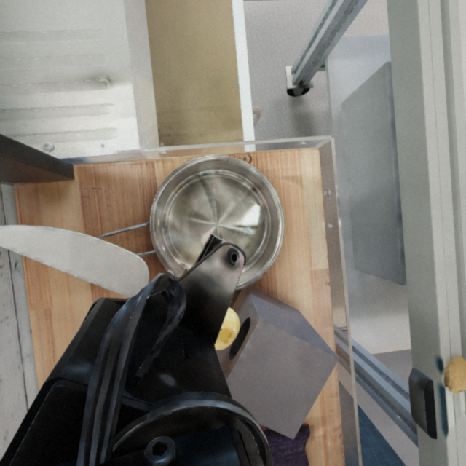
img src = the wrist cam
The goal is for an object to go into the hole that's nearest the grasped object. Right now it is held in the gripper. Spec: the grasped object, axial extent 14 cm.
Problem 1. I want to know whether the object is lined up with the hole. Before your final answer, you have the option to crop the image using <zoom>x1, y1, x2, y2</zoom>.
<zoom>60, 170, 270, 380</zoom>
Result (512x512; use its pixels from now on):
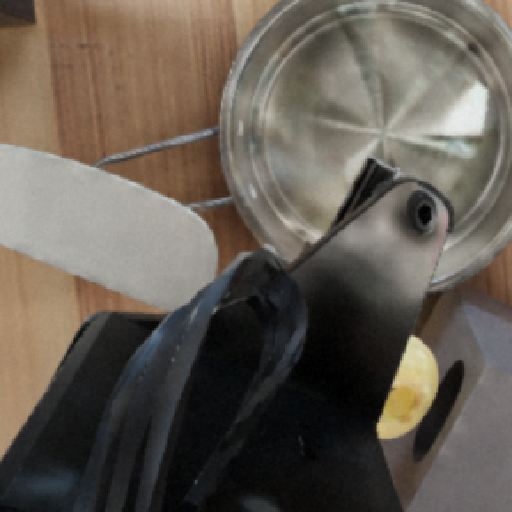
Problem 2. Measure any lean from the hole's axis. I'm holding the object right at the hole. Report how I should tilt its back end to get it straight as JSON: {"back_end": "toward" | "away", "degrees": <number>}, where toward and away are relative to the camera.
{"back_end": "away", "degrees": 7}
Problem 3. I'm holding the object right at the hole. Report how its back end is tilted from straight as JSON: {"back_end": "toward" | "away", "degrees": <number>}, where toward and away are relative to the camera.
{"back_end": "toward", "degrees": 7}
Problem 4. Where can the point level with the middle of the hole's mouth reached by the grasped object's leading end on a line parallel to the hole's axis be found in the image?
(439, 408)
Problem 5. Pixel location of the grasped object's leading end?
(428, 403)
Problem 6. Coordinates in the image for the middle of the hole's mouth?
(437, 410)
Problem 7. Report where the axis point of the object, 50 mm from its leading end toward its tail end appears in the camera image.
(248, 316)
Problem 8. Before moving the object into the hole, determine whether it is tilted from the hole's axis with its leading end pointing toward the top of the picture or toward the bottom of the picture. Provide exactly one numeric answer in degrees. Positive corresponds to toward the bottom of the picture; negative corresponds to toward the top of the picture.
-1
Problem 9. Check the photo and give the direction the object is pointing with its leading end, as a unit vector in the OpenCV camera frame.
[0.85, 0.49, 0.21]
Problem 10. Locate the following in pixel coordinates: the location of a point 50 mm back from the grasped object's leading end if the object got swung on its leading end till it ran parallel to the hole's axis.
(248, 314)
